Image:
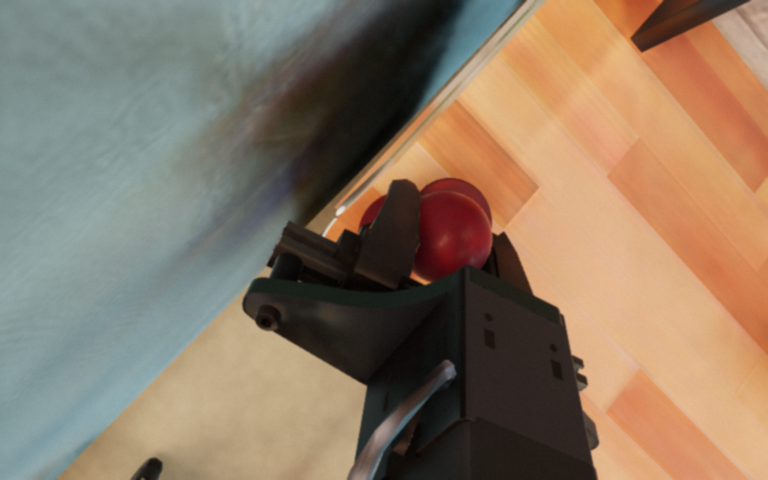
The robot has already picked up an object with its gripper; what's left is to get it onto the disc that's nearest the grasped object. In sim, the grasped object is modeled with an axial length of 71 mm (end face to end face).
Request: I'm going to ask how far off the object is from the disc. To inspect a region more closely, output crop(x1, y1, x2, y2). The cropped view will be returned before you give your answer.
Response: crop(300, 120, 600, 420)
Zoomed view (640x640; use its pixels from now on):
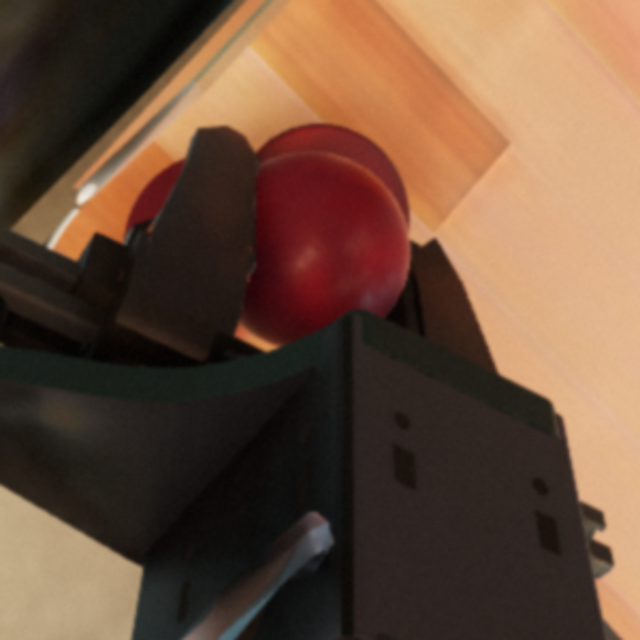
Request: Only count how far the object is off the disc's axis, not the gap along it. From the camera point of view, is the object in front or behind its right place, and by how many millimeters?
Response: In front, 23.5 mm
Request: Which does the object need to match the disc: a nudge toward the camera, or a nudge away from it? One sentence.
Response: It needs a nudge away from the camera.
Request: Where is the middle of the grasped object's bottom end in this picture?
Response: [216, 248]
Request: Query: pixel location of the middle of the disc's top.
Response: [323, 219]
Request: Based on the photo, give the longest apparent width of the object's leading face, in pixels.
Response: 192
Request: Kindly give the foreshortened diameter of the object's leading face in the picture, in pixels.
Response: 184
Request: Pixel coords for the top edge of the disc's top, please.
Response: [323, 122]
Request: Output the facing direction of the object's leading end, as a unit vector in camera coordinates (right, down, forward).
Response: [-0.23, -0.02, 0.97]
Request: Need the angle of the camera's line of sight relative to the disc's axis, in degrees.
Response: 21.0
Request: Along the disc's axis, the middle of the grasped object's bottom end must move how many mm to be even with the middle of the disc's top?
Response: 0.9 mm
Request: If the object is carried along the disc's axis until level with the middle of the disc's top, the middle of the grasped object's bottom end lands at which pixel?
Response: [215, 248]
